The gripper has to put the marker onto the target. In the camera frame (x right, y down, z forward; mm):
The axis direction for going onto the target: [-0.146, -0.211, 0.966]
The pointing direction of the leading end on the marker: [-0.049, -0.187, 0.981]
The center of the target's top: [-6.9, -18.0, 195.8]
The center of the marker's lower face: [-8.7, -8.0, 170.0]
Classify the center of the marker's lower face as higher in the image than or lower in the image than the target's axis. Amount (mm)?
Lower, 4.3 mm
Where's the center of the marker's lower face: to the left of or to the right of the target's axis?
Left
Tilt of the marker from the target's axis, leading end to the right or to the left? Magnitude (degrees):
Right, 6°
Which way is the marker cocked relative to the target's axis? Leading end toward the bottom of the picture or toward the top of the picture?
Down
